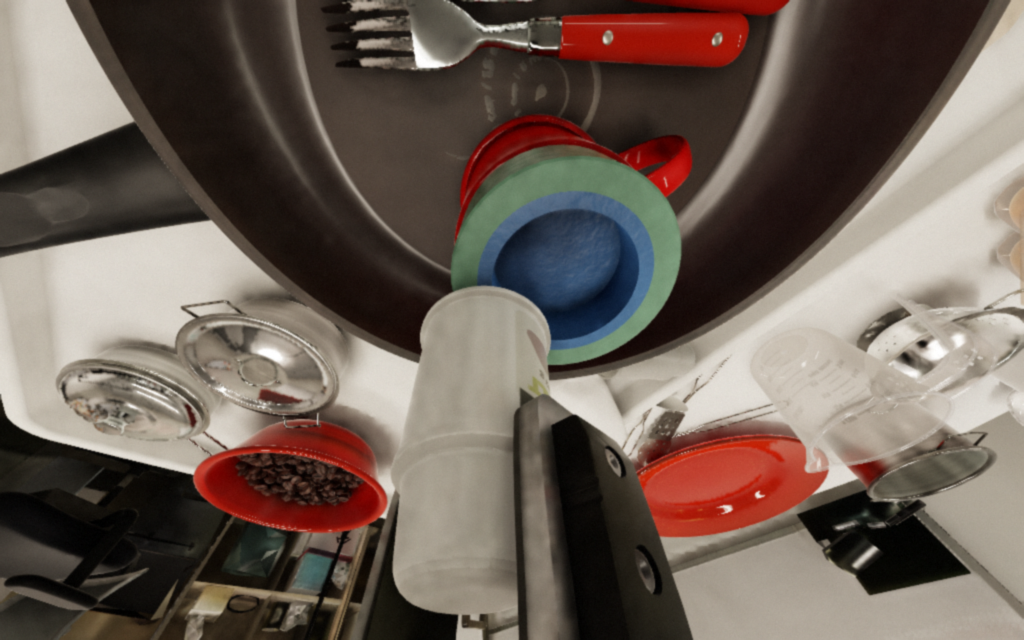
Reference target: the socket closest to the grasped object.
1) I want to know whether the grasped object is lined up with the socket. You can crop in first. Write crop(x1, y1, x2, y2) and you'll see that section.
crop(120, 70, 690, 640)
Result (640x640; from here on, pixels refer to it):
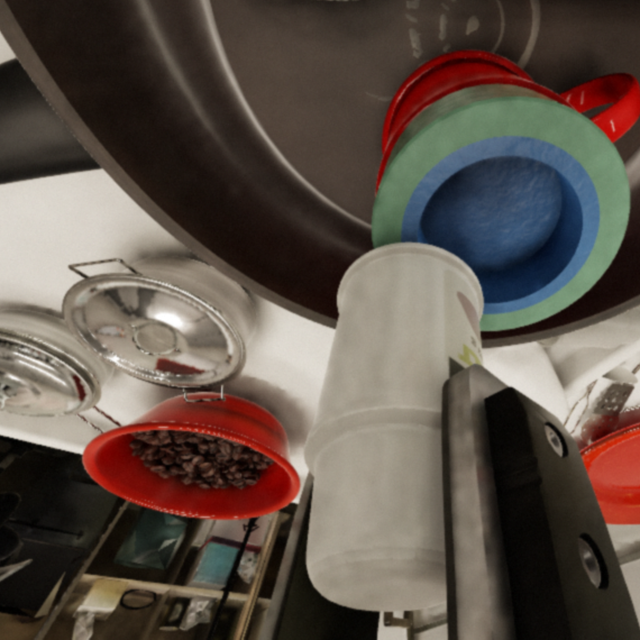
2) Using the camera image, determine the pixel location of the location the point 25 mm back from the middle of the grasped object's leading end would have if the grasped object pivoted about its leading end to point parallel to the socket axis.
(407, 363)
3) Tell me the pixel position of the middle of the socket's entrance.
(499, 239)
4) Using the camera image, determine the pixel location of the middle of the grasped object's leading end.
(411, 304)
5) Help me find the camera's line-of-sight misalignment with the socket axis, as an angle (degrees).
31
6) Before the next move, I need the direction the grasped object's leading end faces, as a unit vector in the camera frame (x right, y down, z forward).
[-0.03, -0.58, 0.81]
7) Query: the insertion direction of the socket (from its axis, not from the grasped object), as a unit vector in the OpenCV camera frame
[-0.03, -0.58, 0.82]
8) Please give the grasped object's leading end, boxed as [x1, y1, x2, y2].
[338, 241, 482, 353]
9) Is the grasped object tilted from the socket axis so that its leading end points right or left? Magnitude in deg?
0°
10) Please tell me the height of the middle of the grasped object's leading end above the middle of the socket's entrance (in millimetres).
1.2
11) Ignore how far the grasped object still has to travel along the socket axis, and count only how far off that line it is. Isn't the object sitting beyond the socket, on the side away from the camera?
Yes
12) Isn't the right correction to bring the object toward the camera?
Yes
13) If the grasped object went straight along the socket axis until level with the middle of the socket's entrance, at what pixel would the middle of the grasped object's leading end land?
(411, 301)
